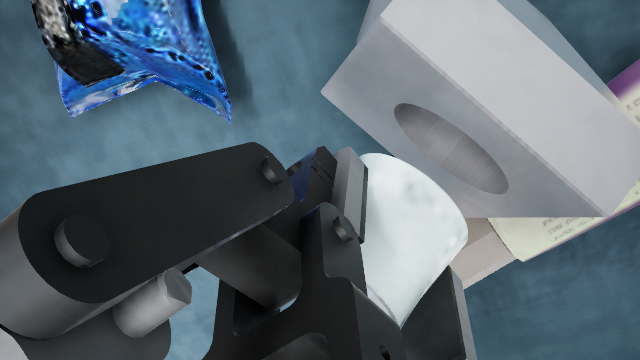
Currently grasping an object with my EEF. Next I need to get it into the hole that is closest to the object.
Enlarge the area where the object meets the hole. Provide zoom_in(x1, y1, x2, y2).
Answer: zoom_in(290, 40, 570, 320)
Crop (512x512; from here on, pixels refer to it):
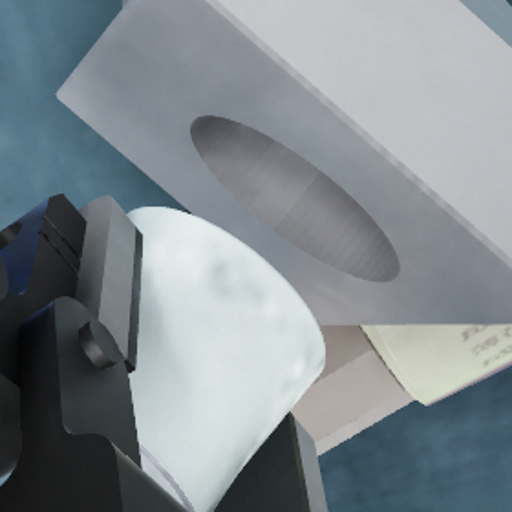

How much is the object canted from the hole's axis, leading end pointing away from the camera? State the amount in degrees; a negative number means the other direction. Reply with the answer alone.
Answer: 13.6

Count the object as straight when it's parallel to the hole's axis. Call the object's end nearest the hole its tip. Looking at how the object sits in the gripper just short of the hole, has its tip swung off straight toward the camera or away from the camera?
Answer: Its tip has swung 13.6° away from the camera.

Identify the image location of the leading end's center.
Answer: [219, 295]

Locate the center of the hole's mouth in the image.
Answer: [291, 201]

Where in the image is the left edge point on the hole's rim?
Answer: [190, 124]

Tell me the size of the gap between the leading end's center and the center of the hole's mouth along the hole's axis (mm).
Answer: 17.1

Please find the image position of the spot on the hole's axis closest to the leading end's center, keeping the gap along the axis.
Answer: [217, 293]

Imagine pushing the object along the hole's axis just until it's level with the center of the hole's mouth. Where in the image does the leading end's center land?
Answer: [293, 202]
